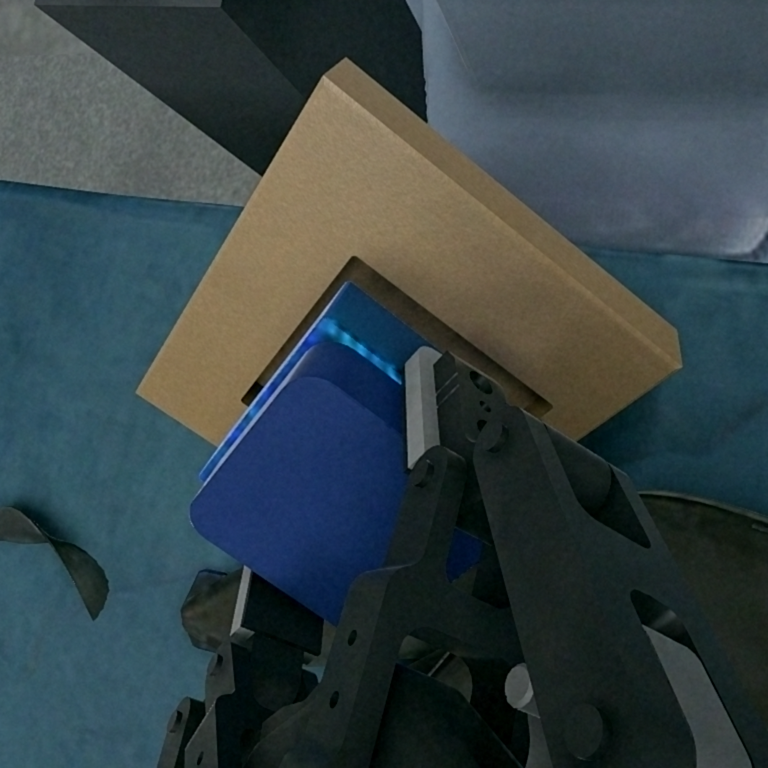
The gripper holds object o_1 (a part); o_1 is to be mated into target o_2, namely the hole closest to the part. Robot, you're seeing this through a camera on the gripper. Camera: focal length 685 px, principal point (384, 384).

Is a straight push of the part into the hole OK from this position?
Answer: Not yet. Tilt the part's back end 9° to the far side, pivoting on its leading end. Then push it straight in.
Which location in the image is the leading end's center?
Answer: (375, 428)
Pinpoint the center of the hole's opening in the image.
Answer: (385, 403)
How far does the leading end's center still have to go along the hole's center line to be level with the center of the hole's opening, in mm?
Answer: 11 mm
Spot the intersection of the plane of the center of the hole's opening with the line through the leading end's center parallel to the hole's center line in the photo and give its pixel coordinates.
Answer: (385, 403)
